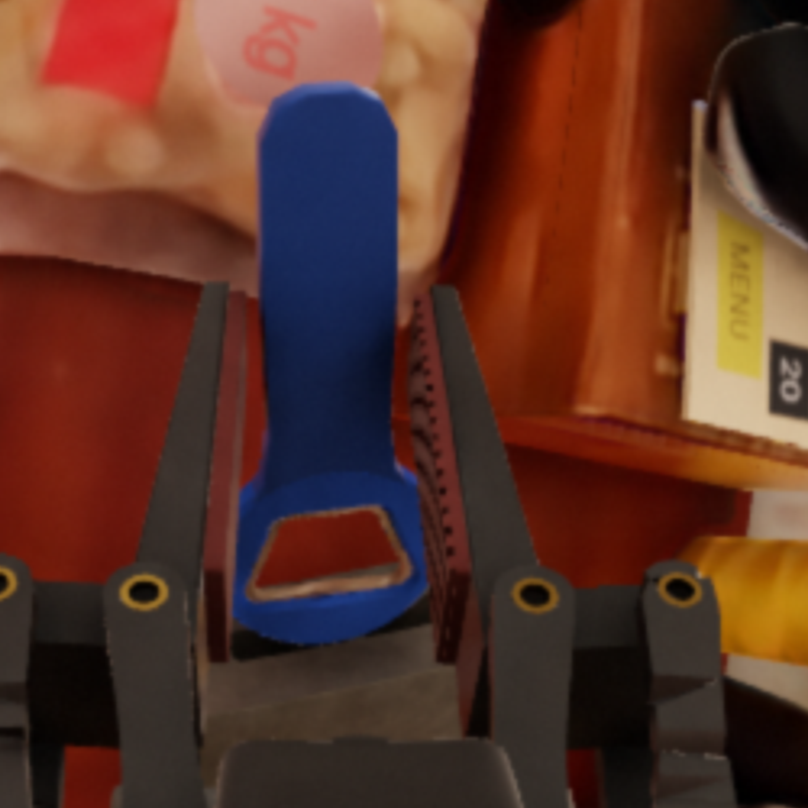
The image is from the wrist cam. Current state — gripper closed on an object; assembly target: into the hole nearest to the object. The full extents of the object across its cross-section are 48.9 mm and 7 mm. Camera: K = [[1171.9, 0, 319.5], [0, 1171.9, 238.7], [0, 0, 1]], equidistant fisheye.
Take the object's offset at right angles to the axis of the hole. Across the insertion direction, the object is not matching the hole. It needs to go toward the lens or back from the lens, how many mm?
Back from the lens, 10.0 mm.
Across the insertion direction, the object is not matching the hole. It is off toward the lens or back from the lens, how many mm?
Toward the lens, 10.0 mm.
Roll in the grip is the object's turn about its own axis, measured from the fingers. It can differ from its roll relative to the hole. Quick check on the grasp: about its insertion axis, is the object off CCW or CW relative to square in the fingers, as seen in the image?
CCW
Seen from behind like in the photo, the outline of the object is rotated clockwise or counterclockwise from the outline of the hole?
clockwise
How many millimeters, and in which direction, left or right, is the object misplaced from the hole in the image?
2.6 mm, left
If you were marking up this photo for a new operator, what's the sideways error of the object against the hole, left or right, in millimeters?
Left, 2.6 mm
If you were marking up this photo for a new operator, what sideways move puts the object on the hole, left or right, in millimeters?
Right, 2.6 mm
